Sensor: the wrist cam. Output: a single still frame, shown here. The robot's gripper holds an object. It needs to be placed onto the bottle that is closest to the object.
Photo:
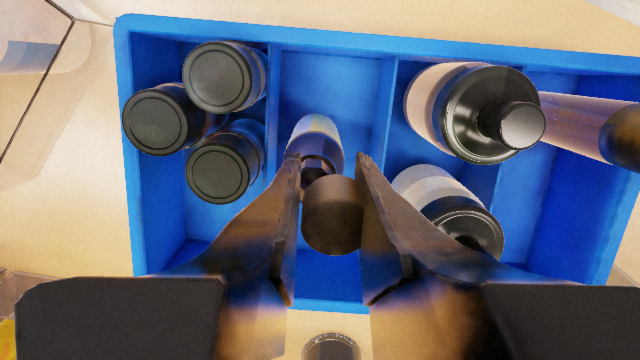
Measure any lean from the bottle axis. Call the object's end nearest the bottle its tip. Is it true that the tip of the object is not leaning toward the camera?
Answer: No
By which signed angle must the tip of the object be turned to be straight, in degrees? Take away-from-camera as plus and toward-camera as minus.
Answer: +13°
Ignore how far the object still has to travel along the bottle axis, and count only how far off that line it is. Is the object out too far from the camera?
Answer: No
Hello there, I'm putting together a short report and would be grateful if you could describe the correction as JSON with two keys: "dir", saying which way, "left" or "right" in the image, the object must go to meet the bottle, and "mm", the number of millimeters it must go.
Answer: {"dir": "left", "mm": 10}
